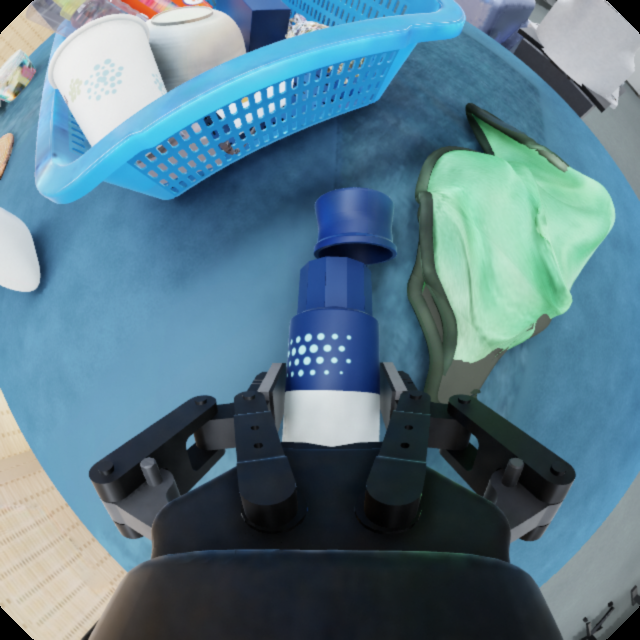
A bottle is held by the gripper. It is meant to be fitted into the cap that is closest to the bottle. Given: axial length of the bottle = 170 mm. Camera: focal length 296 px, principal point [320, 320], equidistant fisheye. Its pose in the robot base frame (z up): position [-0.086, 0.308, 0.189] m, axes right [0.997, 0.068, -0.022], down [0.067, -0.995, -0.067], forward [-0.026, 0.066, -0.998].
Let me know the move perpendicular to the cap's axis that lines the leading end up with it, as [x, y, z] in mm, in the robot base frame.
[11.1, 0.6, 6.1]

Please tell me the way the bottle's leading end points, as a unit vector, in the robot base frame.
[-0.03, 0.96, -0.26]

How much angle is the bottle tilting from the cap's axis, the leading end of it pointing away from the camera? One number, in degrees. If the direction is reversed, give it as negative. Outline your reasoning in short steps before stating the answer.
If it were straight, the bottle would be seen about 77° from end-on
It's seen about 62° from end-on
Its rear end leans 77 - 62 = 15° closer to the camera, so its leading end points farther from the camera
=> 15

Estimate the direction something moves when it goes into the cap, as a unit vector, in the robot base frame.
[-0.05, 1.00, 0.00]

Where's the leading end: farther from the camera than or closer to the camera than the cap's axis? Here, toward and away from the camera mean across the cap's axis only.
Farther

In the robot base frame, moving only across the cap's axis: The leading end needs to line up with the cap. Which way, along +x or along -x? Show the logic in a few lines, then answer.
Move right ≈ 11.5 mm, along [1.00, 0.05, 0.06]
Move farther from the camera ≈ -5.4 mm, along [0.06, 0.00, -1.00]
x: 11.5 × 1.0 + -5.4 × 0.06 = 11.2 mm
=> +x
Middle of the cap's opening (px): [355, 255]
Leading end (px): [335, 274]
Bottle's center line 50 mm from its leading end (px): [333, 358]
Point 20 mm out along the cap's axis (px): [355, 289]
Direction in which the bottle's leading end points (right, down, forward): [0.04, -0.94, 0.33]
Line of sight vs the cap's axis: 74 deg
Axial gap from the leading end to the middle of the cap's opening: 10.1 mm
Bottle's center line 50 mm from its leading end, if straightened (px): [334, 360]
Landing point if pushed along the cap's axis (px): [335, 257]
